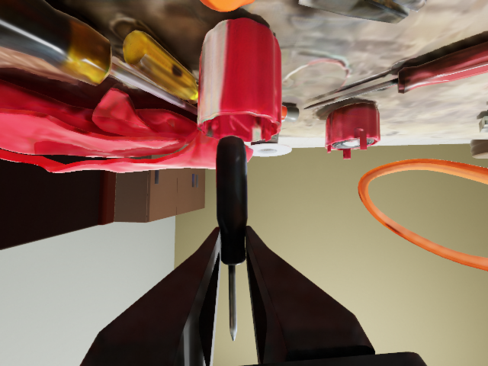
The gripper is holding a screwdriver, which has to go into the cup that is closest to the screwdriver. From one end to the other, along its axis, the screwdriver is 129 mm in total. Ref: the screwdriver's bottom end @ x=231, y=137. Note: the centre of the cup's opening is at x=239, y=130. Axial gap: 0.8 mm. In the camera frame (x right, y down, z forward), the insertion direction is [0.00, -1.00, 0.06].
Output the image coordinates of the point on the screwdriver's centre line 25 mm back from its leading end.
x=231, y=174
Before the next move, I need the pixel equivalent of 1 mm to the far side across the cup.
0.6
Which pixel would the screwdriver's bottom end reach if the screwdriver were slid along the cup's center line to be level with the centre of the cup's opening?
x=231, y=136
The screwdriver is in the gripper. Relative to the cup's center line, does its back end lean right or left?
right
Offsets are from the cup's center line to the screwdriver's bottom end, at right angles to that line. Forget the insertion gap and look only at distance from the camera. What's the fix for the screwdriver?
Move it toward the camera.
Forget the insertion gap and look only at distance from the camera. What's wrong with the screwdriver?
Too far from the camera.
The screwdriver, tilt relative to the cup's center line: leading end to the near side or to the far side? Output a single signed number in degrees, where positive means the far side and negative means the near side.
1
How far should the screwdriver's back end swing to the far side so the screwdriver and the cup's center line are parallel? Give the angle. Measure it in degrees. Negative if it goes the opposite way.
1
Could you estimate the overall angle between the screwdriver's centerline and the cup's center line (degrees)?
2
